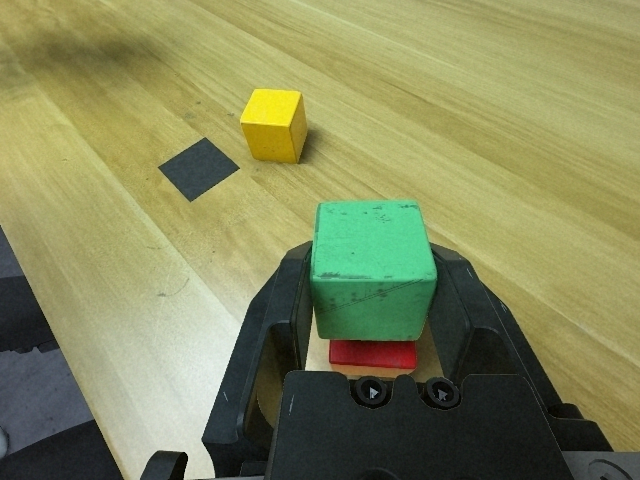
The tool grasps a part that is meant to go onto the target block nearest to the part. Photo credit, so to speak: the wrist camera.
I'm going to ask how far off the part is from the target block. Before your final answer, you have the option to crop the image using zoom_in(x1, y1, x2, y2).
zoom_in(250, 180, 470, 400)
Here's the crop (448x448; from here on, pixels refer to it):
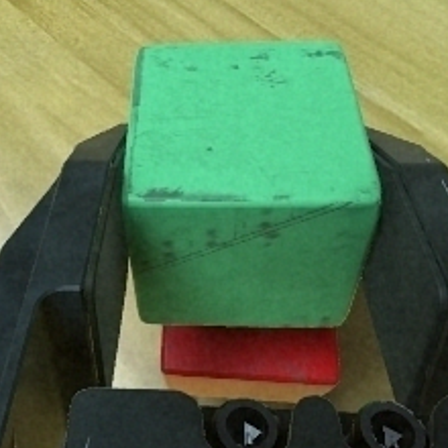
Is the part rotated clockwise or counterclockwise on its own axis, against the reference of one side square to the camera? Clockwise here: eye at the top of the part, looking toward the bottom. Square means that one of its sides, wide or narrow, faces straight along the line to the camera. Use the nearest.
Counterclockwise
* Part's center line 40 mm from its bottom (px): (243, 110)
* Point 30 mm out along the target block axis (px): (258, 248)
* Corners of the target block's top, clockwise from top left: (167, 206), (329, 212), (343, 385), (158, 373)
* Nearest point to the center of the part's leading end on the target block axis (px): (253, 267)
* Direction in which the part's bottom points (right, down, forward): [0.07, 0.71, 0.70]
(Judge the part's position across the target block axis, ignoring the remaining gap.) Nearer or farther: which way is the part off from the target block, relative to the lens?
Farther
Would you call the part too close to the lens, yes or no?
No
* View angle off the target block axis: 15 degrees
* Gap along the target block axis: 17.0 mm
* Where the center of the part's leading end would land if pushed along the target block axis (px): (232, 265)
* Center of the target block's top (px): (248, 288)
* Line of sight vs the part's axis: 34 degrees
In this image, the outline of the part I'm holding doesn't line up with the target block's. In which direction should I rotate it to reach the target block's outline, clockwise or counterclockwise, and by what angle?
Clockwise, 2°.
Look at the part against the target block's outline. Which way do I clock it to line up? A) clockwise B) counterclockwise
A
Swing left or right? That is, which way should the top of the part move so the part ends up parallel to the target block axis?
Right
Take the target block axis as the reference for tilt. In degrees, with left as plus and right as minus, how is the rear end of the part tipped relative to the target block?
+4°
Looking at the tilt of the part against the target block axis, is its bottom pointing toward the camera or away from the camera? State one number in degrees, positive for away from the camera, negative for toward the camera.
-15
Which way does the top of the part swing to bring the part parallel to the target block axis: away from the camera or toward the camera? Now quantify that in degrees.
Toward, 15 degrees
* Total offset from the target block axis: 6.6 mm
